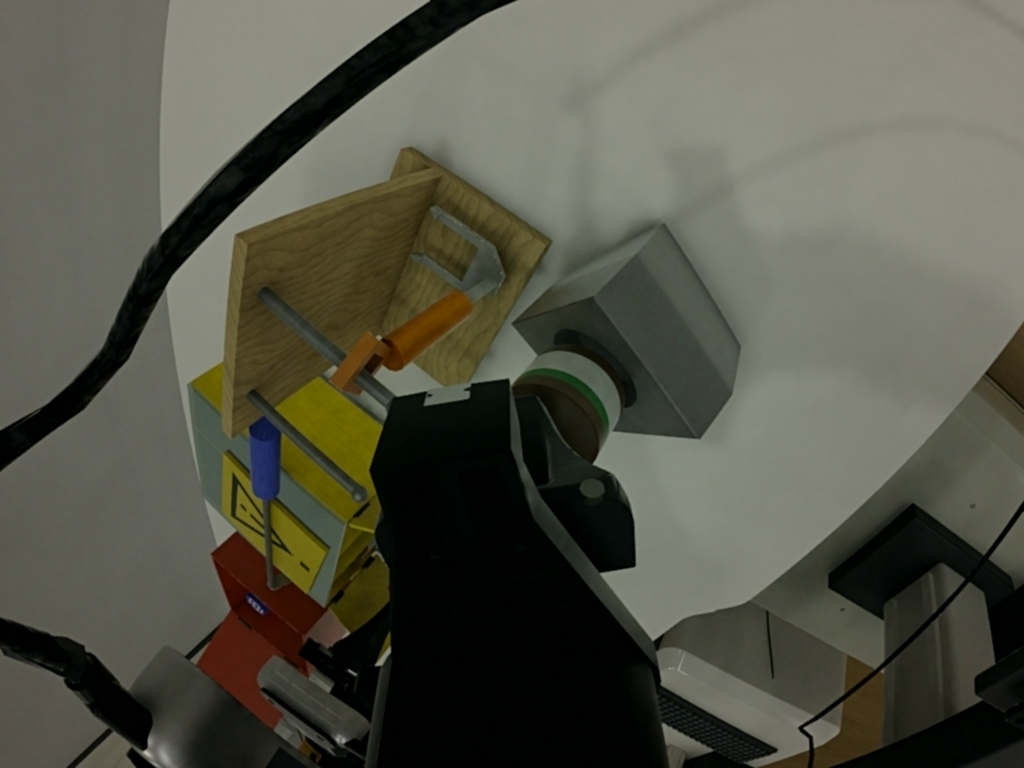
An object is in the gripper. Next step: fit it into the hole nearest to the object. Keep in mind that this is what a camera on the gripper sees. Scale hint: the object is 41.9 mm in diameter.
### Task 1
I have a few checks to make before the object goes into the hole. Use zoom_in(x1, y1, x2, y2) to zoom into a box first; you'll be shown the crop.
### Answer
zoom_in(480, 290, 640, 450)
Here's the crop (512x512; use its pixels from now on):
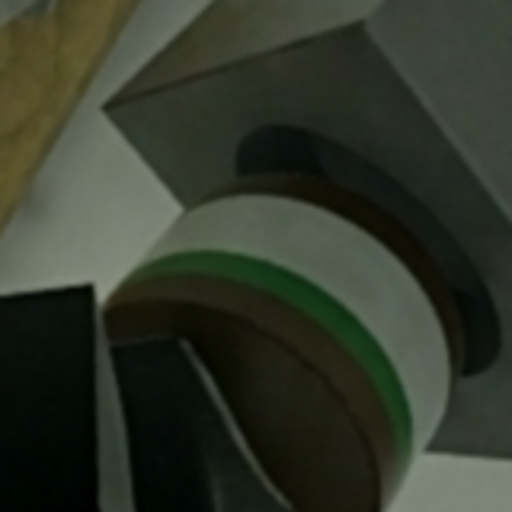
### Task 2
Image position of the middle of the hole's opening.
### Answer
(364, 255)
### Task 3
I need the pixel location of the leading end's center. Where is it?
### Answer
(313, 311)
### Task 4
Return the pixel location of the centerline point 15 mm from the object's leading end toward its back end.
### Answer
(267, 375)
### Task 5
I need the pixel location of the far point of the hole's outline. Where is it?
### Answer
(320, 302)
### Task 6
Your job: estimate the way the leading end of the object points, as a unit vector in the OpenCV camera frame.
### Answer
[0.46, -0.52, 0.72]
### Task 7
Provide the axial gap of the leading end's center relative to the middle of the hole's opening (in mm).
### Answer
10.9
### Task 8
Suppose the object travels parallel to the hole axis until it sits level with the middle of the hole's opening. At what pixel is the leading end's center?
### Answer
(365, 254)
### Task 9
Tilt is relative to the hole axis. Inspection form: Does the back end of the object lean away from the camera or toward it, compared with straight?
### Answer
The back end leans 28° toward the camera.
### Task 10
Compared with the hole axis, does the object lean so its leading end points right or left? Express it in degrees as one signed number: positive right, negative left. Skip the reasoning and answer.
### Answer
-5
